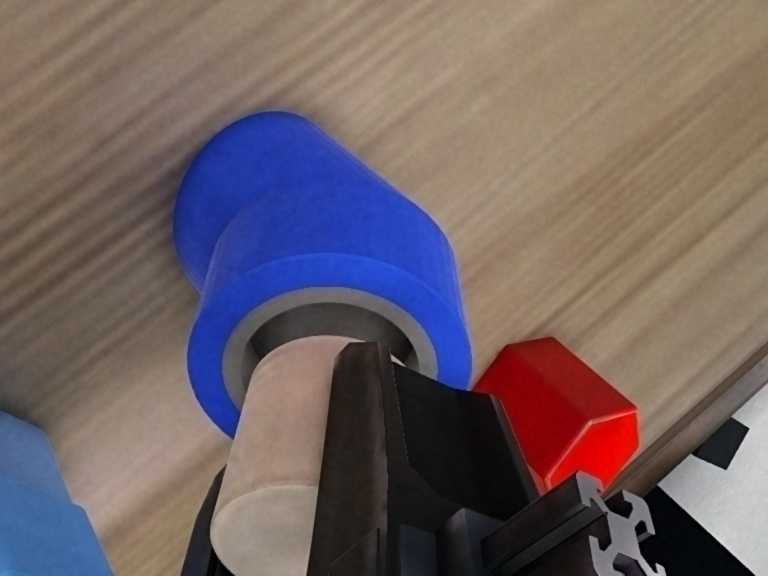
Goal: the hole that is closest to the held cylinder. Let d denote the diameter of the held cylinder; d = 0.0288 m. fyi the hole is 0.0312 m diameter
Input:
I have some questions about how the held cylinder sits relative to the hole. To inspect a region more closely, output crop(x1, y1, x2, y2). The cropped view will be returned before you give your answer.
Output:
crop(140, 246, 470, 576)
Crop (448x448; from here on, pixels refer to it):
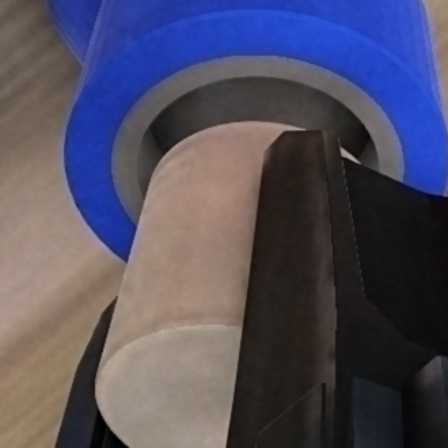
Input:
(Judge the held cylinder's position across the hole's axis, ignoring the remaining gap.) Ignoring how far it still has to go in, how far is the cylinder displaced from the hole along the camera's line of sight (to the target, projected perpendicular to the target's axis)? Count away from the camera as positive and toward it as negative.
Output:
-1.5 mm
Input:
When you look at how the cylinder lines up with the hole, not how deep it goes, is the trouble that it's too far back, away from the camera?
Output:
No
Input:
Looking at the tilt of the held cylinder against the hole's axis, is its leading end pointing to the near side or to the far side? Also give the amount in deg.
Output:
4° to the near side
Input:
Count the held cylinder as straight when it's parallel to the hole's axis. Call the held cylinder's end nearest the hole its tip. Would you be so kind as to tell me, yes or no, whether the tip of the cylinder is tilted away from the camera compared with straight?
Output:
No
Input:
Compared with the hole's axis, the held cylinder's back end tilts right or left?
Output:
left
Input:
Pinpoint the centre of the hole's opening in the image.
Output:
(258, 174)
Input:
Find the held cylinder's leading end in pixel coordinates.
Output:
(266, 205)
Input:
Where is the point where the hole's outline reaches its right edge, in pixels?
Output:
(379, 179)
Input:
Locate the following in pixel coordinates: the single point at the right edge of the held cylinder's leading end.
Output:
(382, 217)
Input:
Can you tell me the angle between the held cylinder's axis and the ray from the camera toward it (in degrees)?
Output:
47
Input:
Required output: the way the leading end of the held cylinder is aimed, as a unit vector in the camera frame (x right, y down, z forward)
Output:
[0.07, -0.63, 0.78]
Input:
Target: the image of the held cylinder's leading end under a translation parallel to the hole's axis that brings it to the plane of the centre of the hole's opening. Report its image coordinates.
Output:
(267, 165)
